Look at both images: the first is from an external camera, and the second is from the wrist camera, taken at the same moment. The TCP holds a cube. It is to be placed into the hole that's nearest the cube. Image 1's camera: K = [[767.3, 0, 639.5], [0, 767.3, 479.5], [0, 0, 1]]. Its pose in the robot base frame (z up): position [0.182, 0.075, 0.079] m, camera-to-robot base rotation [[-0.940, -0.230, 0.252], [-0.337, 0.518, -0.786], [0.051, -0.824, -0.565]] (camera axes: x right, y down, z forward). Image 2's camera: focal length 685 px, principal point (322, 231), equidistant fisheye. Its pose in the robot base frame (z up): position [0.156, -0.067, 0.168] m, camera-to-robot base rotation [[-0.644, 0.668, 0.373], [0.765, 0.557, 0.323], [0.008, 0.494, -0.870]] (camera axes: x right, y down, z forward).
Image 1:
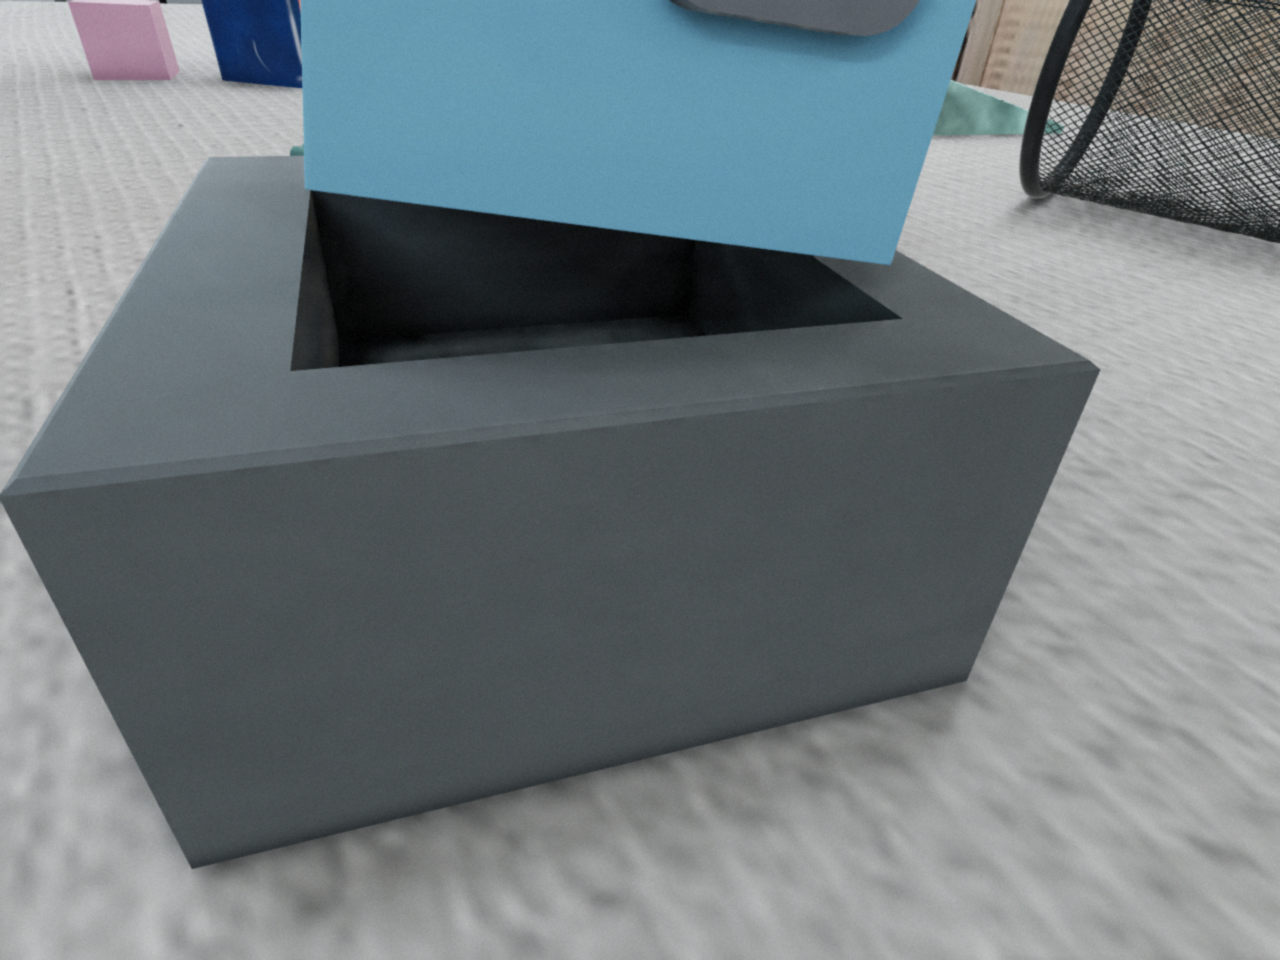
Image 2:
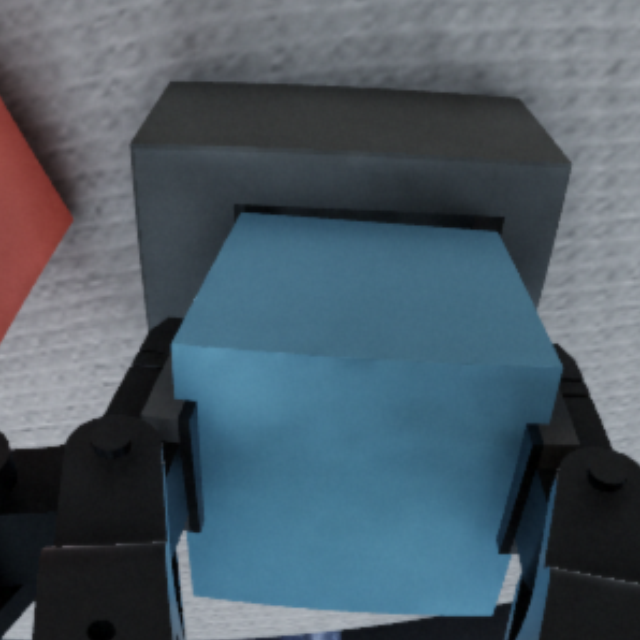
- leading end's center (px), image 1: (568, 183)
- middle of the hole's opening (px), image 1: (562, 243)
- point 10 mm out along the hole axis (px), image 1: (561, 147)
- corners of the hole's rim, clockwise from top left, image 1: (310, 188), (700, 178), (906, 318), (287, 371)
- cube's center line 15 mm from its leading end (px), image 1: (588, 24)
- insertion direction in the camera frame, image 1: [-0.05, 0.82, 0.56]
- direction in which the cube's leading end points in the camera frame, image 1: [-0.18, 0.88, 0.45]
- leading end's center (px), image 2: (360, 337)
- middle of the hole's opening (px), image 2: (361, 321)
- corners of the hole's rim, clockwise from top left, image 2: (233, 204), (505, 215), (461, 412), (238, 407)
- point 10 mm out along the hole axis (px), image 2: (363, 351)
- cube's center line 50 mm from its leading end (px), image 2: (353, 503)
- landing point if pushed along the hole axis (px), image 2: (359, 318)
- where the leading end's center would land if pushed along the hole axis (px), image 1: (568, 241)
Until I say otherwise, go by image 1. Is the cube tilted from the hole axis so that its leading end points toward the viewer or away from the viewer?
toward
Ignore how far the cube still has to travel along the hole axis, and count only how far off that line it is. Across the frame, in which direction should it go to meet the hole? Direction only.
left
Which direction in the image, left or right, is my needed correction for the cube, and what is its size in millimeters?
Left, 0.6 mm
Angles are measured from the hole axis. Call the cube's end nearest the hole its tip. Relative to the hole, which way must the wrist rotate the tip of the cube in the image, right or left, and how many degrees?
Right, 8 degrees
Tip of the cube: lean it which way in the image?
Right
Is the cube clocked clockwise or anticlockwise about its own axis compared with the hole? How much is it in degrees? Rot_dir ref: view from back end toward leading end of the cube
0 degrees
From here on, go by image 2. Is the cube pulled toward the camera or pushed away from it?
pulled
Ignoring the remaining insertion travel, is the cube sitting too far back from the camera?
No.
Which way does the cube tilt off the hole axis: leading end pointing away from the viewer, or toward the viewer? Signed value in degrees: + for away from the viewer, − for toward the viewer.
10
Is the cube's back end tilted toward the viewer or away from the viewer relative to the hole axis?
toward
